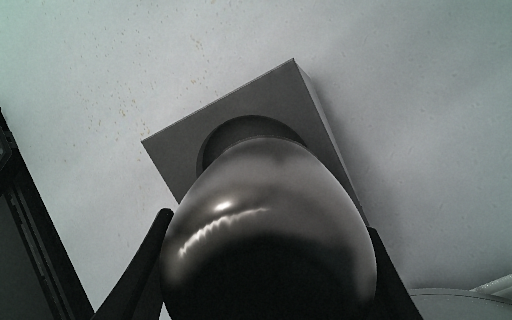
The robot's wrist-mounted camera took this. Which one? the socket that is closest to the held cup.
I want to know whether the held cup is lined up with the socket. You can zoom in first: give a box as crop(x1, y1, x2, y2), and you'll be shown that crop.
crop(120, 10, 430, 320)
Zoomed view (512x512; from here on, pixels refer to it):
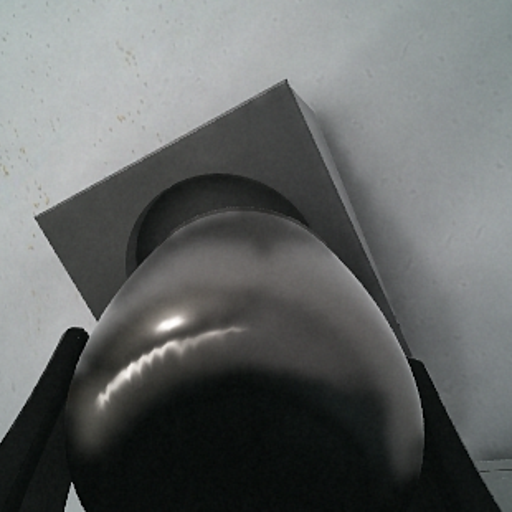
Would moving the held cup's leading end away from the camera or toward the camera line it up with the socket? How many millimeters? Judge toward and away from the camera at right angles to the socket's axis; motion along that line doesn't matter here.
2 mm toward
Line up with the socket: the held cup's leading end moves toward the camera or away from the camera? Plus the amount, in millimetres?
2 mm toward
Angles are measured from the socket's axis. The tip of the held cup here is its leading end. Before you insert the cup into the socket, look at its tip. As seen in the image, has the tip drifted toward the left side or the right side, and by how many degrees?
The left side, 6 degrees
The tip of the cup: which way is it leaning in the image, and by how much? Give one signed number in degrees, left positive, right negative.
6°
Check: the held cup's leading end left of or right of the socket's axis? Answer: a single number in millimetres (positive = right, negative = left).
11
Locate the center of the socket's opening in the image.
(220, 273)
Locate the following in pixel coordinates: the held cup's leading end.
(241, 309)
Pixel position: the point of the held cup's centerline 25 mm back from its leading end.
(241, 349)
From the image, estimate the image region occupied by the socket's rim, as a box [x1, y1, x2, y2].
[125, 173, 321, 361]
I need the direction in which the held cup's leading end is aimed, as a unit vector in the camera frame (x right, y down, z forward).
[0.04, -0.30, 0.95]
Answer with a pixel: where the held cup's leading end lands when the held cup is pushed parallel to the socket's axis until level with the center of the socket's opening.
(247, 288)
